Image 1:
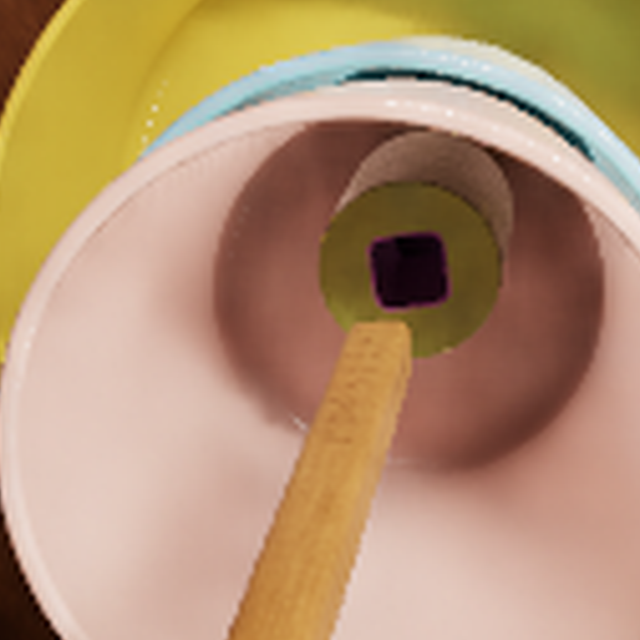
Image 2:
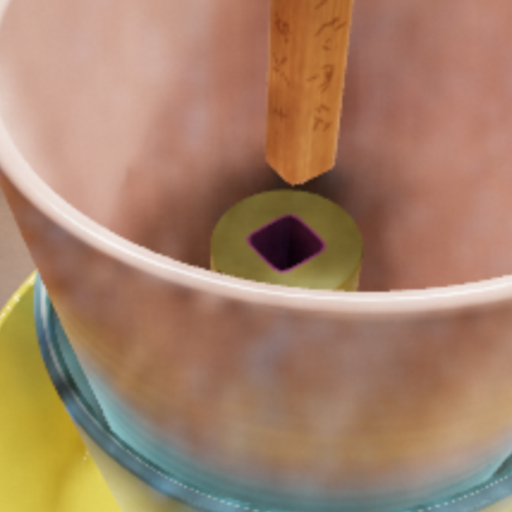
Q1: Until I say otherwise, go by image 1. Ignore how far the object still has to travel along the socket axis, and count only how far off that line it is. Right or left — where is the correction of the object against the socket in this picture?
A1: Right

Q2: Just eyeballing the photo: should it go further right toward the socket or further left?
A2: It should go further right.

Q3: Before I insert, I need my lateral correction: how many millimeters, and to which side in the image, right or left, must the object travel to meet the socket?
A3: 2 mm, right

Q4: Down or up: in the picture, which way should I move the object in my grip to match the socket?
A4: up
